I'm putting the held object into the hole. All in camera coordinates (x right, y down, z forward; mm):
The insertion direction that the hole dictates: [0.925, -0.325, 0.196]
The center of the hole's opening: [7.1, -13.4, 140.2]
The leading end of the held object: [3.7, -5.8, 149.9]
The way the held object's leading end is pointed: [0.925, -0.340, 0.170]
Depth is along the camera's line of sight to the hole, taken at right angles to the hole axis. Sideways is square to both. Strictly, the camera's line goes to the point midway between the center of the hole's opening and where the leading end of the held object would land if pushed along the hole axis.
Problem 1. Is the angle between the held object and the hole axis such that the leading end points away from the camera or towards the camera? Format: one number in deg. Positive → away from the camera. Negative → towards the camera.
-1
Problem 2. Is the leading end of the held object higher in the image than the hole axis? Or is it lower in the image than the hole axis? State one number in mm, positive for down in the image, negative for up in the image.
6.6
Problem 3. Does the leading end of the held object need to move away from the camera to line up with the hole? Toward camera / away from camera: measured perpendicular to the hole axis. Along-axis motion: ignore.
No
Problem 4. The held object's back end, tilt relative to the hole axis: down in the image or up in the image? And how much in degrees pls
1° down
